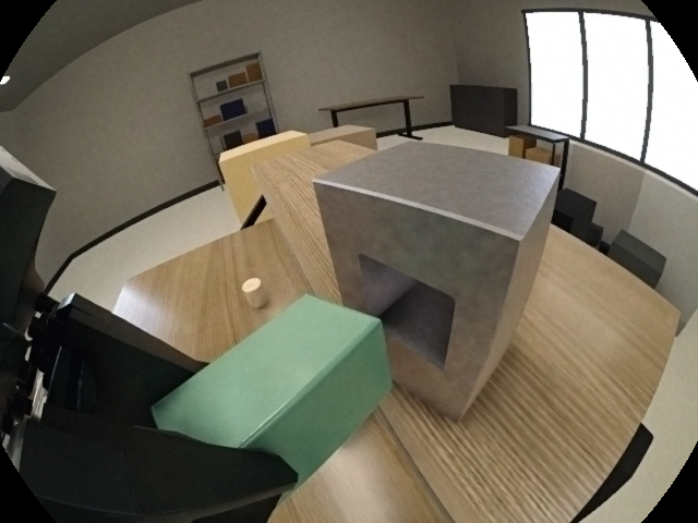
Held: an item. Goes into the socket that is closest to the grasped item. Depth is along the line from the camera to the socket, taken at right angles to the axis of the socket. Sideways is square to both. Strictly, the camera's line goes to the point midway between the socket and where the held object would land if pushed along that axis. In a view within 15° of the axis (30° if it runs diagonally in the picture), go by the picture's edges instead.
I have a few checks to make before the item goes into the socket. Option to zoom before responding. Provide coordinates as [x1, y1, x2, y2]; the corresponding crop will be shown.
[150, 160, 490, 500]
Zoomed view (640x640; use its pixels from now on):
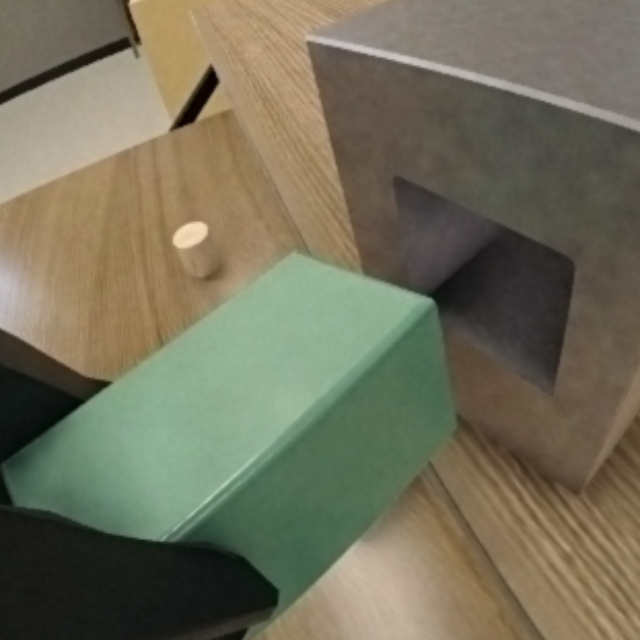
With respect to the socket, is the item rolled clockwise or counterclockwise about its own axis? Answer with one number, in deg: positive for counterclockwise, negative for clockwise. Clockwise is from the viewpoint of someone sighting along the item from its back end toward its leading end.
8
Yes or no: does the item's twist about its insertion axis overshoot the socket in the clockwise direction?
No
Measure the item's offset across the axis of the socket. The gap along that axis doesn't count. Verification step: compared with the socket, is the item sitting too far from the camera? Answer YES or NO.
YES
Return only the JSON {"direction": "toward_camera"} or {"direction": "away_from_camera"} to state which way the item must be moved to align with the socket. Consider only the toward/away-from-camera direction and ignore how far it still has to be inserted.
{"direction": "toward_camera"}
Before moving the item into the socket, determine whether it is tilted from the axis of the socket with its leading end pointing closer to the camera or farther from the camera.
Farther
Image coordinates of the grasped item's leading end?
(378, 337)
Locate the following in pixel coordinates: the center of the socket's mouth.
(476, 290)
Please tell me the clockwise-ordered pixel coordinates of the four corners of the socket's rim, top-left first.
(390, 172), (576, 260), (552, 396), (414, 308)
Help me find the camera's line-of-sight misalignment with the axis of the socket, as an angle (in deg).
60°
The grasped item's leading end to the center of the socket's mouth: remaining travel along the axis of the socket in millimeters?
13.1 mm
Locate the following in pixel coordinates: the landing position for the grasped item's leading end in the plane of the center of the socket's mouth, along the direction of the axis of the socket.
(430, 292)
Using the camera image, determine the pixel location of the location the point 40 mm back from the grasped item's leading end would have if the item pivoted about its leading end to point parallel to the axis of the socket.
(186, 485)
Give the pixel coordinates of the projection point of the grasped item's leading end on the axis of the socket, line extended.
(419, 343)
